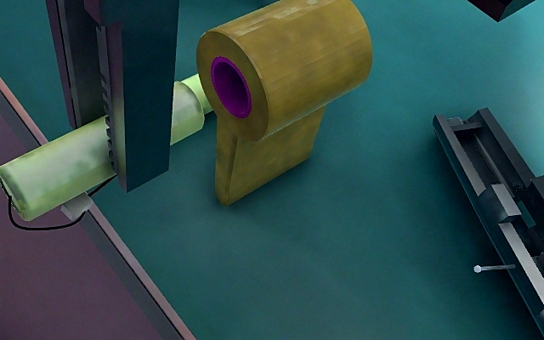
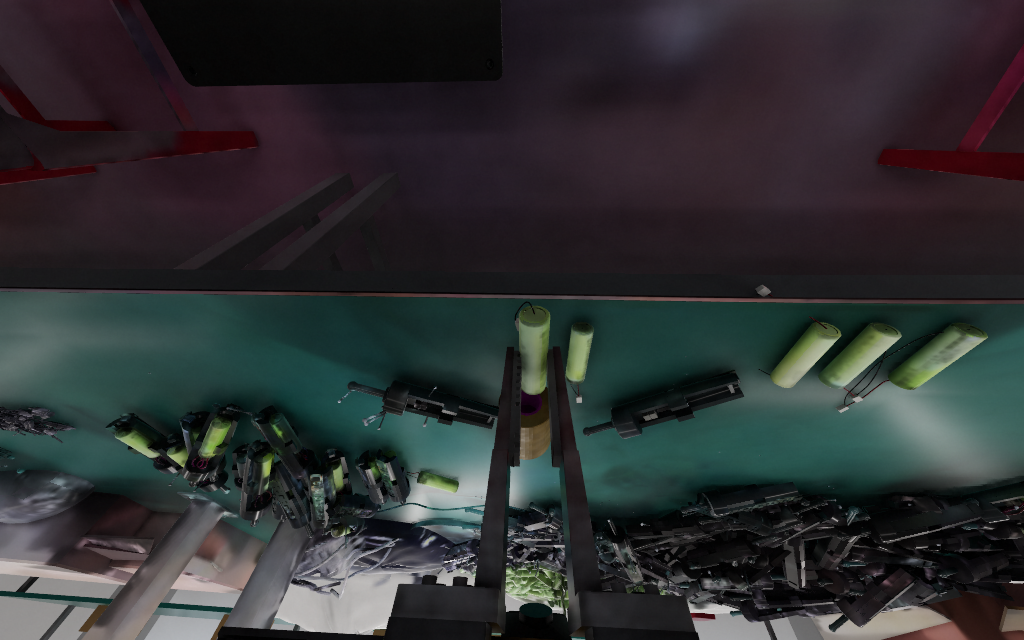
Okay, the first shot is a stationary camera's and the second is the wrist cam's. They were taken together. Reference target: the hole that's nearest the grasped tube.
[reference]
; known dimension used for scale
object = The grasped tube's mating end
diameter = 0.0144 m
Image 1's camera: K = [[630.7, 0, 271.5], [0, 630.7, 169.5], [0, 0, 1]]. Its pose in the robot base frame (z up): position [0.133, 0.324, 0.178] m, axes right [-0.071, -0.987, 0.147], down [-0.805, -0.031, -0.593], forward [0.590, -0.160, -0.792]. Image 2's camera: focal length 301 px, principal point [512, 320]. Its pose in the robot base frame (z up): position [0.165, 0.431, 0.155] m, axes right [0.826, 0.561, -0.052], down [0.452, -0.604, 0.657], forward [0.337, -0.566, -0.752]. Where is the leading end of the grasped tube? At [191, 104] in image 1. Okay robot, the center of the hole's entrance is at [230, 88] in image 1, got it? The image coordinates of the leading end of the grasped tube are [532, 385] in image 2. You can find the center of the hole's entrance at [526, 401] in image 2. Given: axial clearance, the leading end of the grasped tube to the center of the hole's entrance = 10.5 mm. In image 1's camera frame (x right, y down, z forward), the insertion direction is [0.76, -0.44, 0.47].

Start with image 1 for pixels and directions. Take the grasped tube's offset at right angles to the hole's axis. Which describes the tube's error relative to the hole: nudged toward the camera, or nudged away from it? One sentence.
It's nudged away from the camera.
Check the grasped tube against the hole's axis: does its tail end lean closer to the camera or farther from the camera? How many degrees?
1 deg farther
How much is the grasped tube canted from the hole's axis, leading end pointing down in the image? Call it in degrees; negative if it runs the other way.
-1
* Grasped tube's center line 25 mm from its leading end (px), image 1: [110, 145]
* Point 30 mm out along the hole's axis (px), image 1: [135, 133]
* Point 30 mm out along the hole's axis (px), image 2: [527, 368]
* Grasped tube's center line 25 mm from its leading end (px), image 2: [533, 354]
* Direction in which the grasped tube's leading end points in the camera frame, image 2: [0.03, 0.77, 0.63]
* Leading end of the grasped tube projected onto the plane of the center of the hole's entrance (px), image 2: [532, 396]
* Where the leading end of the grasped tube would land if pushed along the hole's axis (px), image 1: [222, 89]
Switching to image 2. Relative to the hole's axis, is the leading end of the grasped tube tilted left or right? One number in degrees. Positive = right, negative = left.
0
